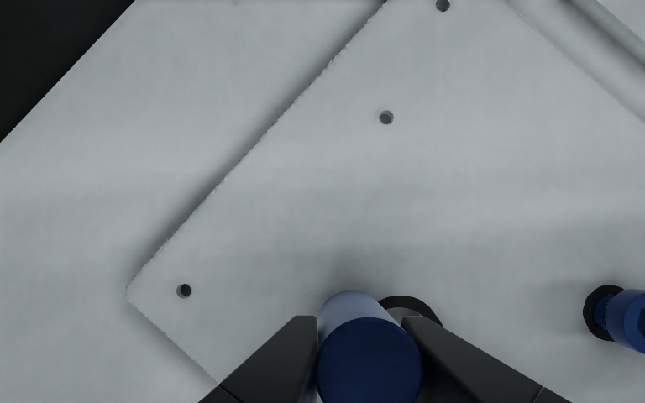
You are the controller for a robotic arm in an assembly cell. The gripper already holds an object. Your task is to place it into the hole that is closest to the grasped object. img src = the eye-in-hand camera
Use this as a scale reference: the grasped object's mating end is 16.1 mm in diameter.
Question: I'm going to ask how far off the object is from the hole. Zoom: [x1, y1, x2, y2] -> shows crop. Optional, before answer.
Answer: [200, 123, 480, 403]
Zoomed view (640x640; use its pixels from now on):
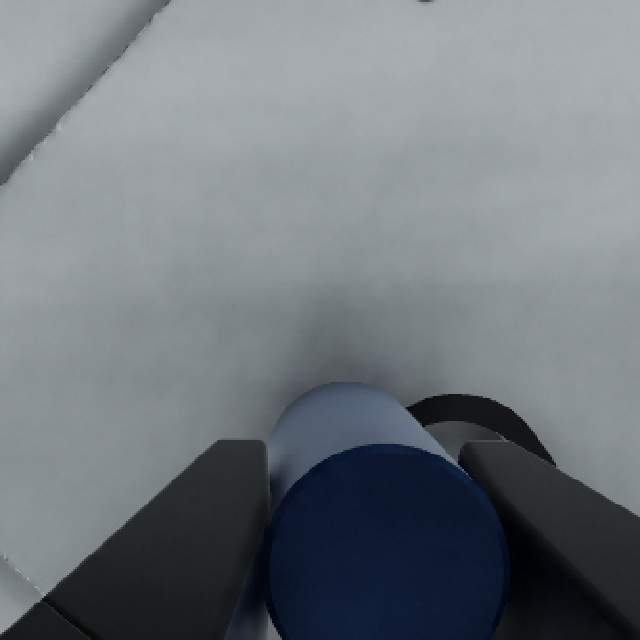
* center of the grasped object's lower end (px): [345, 462]
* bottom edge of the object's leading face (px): [345, 544]
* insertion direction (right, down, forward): [-0.02, 0.06, 1.00]
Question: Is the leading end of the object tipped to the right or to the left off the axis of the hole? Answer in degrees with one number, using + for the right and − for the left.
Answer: 1
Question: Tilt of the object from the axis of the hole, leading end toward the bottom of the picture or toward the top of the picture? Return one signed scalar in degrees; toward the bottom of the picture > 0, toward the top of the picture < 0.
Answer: 0
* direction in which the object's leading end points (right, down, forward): [0.00, 0.07, 1.00]
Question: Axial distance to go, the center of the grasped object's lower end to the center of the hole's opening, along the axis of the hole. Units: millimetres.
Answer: Hard to tell from nearly end-on: probably 0 to 11 mm. A side view would settle it.
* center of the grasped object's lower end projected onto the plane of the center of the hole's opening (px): [345, 462]
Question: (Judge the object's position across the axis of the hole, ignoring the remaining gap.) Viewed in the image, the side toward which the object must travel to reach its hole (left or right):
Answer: Right
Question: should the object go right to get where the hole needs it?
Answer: yes
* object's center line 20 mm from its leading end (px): [357, 493]
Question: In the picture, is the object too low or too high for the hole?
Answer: It's too high in the picture.
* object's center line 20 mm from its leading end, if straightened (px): [360, 495]
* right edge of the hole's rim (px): [540, 507]
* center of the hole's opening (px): [454, 507]
